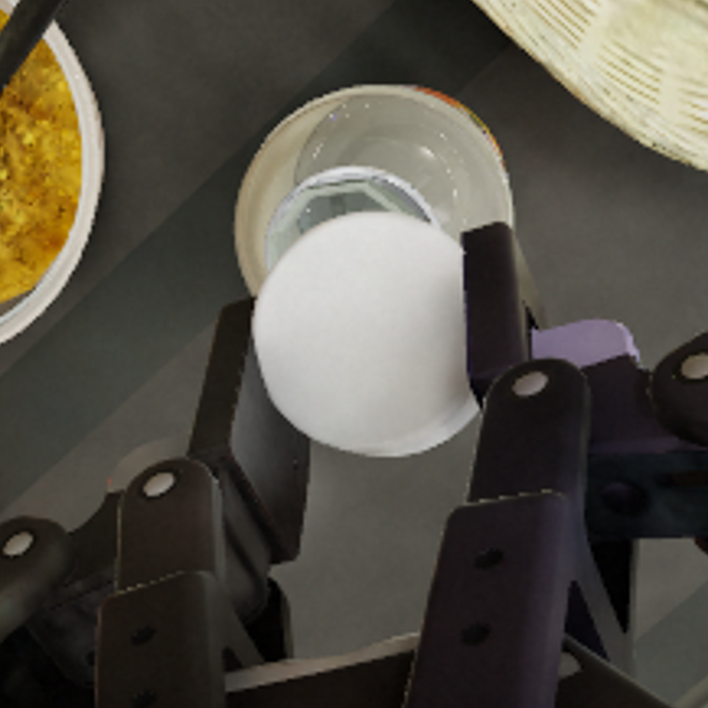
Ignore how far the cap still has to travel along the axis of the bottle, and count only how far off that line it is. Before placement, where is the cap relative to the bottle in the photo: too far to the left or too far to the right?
It's too far to the right.
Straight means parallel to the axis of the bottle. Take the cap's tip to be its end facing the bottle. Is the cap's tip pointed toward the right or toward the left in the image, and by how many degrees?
Toward the right, 6°
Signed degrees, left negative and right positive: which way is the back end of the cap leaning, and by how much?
-6°
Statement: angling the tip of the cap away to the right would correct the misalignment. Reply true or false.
false
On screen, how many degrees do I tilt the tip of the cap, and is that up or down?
19°, up
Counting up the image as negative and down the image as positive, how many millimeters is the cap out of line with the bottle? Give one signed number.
+6 mm
